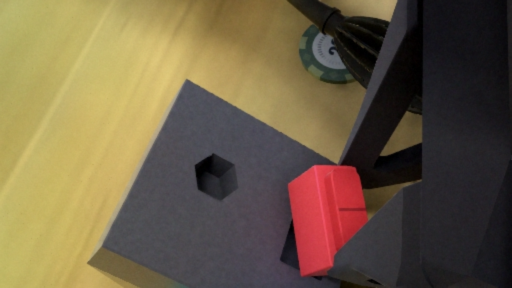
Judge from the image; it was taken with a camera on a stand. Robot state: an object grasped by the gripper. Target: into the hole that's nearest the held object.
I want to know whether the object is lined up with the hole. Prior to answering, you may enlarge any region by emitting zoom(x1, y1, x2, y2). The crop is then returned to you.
zoom(230, 108, 410, 288)
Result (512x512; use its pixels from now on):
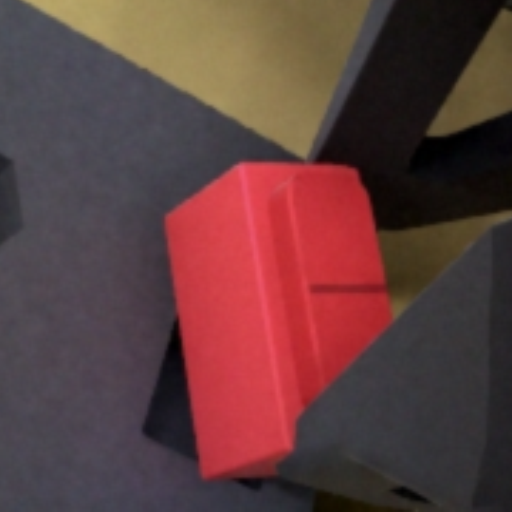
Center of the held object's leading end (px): (239, 341)
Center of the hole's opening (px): (235, 339)
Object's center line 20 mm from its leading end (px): (328, 298)
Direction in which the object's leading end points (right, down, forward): [-0.38, 0.37, 0.85]
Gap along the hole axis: 2.0 mm
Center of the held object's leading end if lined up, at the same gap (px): (244, 335)
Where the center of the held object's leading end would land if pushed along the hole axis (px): (231, 345)
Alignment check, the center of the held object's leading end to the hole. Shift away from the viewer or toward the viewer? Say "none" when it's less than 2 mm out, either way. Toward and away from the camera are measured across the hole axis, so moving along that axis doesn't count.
none
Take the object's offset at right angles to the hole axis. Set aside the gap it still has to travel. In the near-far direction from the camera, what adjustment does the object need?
Move it farther from the camera.
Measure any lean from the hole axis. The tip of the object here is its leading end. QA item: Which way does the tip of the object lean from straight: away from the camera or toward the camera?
The tip leans 3° away from the camera.
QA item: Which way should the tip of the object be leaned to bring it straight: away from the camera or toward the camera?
The tip should be leaned 3° toward the camera.
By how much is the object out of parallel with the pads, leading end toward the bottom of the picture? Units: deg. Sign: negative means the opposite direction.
0
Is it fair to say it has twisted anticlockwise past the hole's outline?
Yes
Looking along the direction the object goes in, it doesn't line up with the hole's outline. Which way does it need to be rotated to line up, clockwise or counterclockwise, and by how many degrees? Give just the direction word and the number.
clockwise 27
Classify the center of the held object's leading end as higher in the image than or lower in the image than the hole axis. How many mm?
Lower, 0.5 mm
